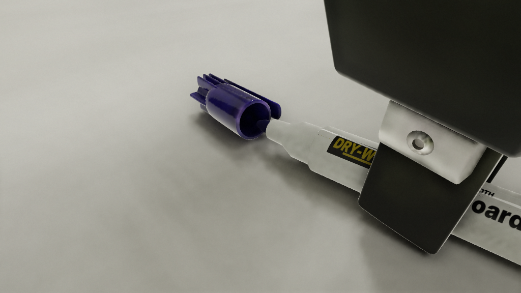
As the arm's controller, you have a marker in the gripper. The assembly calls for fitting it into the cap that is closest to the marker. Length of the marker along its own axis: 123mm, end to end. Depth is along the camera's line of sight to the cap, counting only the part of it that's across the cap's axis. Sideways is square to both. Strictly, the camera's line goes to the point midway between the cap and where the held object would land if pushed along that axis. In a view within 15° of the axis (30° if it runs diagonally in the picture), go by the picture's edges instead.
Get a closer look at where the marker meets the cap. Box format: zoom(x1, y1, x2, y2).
zoom(210, 50, 330, 170)
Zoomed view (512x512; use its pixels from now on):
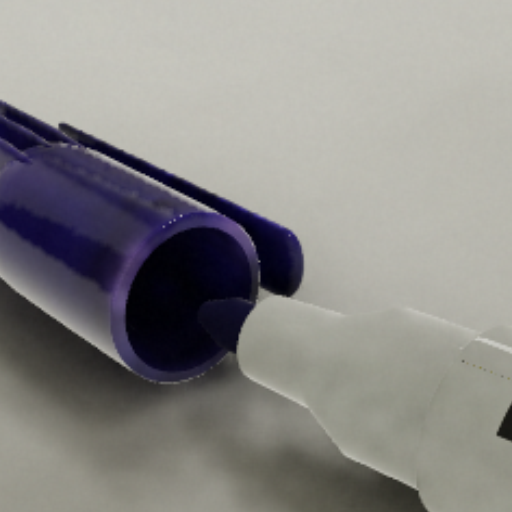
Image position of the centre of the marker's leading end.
[201, 311]
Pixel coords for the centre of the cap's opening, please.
[189, 300]
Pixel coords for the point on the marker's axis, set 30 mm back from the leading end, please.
[496, 430]
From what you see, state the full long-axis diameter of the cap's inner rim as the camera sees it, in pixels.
154 px
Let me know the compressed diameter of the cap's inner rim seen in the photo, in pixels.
115 px
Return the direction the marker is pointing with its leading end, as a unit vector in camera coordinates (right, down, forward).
[-0.72, -0.33, 0.61]
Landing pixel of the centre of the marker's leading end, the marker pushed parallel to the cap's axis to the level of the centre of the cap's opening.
[185, 301]
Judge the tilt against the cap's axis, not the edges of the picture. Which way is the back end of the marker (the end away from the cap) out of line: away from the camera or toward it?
Away from the camera
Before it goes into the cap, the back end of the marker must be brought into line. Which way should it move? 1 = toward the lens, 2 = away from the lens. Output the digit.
1
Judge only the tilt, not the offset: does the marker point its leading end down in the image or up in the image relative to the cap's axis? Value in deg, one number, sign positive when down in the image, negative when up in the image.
+6
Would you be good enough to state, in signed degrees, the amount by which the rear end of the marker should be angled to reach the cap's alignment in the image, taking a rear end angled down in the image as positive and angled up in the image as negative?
+6°
